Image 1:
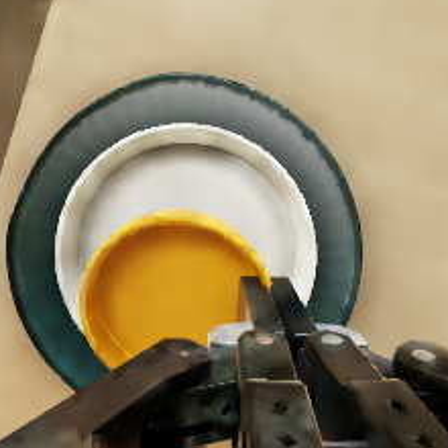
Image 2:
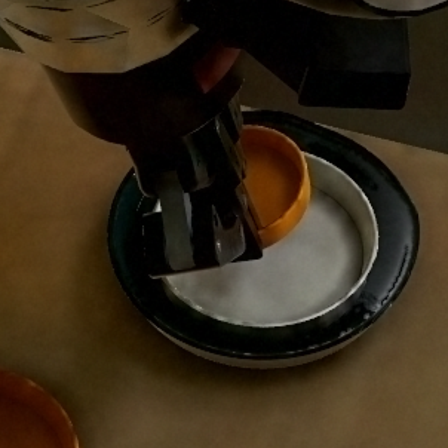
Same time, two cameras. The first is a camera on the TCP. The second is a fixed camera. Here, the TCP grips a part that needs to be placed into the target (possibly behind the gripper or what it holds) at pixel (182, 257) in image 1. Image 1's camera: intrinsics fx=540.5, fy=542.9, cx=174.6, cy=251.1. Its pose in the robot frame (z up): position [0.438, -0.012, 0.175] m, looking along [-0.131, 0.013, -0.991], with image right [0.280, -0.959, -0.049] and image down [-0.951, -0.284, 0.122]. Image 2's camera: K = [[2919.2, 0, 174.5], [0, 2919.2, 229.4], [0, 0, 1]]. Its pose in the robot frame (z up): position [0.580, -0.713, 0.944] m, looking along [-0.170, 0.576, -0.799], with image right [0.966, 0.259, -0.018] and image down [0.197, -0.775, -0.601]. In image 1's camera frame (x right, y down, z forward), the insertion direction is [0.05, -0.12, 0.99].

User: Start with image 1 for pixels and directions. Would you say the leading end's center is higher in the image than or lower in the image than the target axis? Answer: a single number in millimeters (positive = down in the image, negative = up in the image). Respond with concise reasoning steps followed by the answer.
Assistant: Leading end at [178, 295], target at [182, 257]
Gap along the axis ≈ 23.0 mm
Pushed straight in, it lands at [181, 283]
Its miss has a component of 25.2 px down in the image
Scale that way ≈ 2.73 px/mm
Offset = 25.2 / 2.73 = 9.2 mm
Answer: 9.2
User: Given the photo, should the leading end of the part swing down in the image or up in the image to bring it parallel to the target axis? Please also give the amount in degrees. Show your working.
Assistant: Leading end at [178, 295]
10 mm back along its center line: [175, 309]
If it were straight, that would be at [176, 302]
The difference has a component of 7.0 px down in the image
At about 3.23 px/mm, that's 7.0 / 3.23 = 2.2 mm
Its back end leans asin(2.2 / 10) = 13° that way, so its leading end points up in the image
Answer: down, 13°
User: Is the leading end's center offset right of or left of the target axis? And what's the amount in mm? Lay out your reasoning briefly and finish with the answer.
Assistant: Leading end at [178, 295], target at [182, 257]
Gap along the axis ≈ 23.0 mm
Pushed straight in, it lands at [181, 283]
Its miss has a component of 1.9 px left
Scale that way ≈ 2.75 px/mm
Offset = 1.9 / 2.75 = 0.7 mm
Answer: left, 0.7 mm
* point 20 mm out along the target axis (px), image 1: [180, 266]
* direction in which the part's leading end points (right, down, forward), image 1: [0.08, -0.33, 0.94]
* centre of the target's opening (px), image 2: [263, 234]
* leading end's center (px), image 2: [240, 200]
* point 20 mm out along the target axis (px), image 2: [263, 205]
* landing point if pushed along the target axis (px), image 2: [240, 234]
